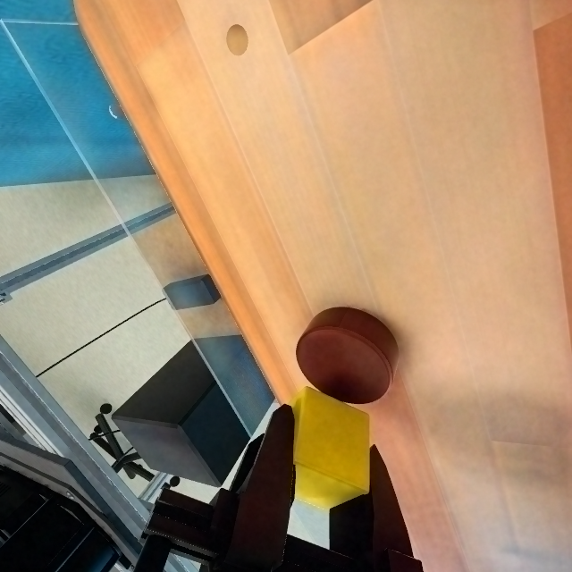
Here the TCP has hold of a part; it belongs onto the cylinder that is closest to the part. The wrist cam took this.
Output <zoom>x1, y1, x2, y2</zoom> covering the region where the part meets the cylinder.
<zoom>230, 280, 460, 510</zoom>
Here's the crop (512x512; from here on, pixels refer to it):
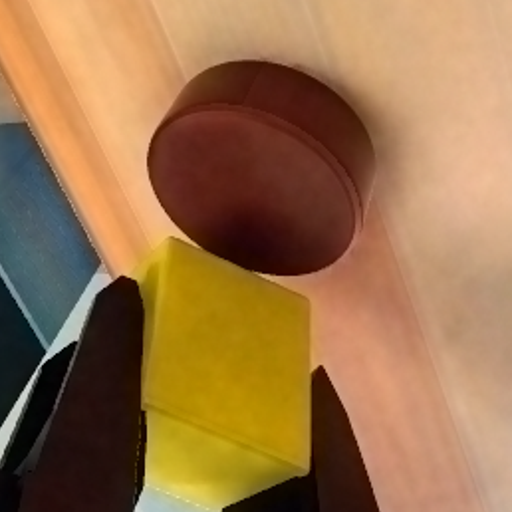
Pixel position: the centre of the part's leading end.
(202, 297)
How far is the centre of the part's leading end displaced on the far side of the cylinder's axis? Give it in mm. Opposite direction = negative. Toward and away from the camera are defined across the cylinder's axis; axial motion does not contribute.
17
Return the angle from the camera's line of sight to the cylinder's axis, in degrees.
48
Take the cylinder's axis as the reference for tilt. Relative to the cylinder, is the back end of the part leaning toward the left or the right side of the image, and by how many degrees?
Toward the right side, 15 degrees
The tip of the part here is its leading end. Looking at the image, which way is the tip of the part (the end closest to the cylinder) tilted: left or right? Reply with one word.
left
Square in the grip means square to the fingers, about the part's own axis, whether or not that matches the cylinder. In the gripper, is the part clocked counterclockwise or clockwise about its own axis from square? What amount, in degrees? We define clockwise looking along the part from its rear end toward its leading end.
0 degrees
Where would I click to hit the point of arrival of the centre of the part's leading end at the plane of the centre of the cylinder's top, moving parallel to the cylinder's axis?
(223, 251)
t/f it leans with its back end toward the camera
false
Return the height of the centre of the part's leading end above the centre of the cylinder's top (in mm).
12
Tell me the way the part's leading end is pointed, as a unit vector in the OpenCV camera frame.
[0.19, -0.63, 0.76]
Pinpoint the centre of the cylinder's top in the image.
(245, 198)
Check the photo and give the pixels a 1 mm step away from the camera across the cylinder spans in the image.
3.6
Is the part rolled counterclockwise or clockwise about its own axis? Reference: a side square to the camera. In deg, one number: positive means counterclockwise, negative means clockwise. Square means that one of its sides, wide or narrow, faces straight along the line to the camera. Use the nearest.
-26
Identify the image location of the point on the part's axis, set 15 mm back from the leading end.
(193, 376)
